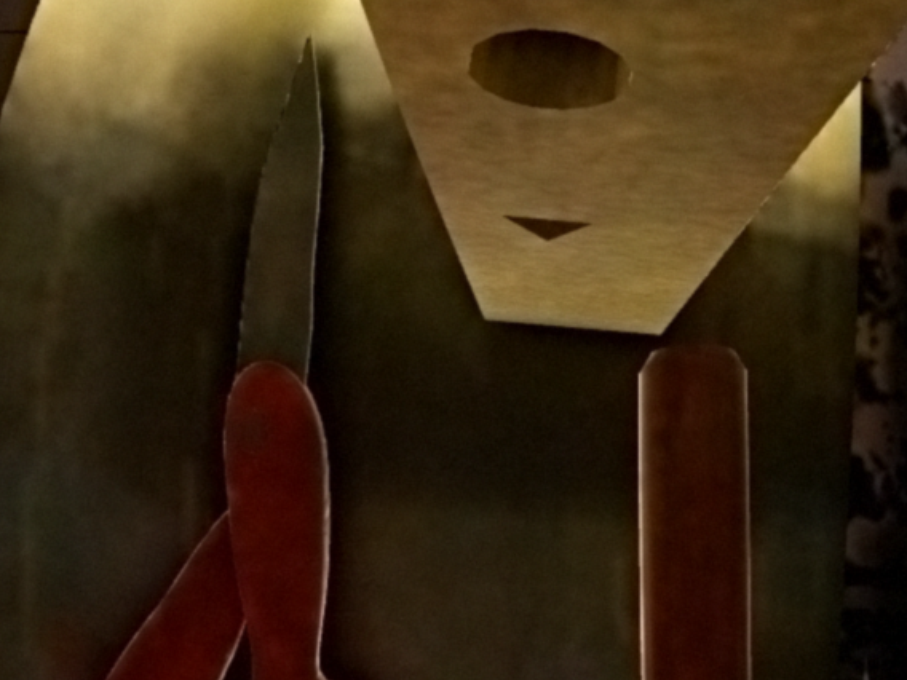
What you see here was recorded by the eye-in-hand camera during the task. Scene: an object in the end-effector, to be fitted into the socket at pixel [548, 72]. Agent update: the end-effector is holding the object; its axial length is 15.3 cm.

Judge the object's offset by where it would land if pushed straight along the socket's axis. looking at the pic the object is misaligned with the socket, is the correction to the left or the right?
to the left
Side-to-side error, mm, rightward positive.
12.9 mm
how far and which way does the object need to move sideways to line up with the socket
12.9 mm left
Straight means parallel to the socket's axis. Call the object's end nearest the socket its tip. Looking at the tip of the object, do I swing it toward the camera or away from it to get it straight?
Toward
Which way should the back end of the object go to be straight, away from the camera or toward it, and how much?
Away from the camera, 2 degrees.
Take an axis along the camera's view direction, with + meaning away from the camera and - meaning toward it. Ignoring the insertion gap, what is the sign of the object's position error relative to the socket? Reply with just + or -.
+
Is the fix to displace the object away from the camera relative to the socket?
No
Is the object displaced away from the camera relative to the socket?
Yes
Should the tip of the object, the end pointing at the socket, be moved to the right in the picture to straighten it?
Yes
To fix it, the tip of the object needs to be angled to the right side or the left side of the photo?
It needs to be angled to the right side.
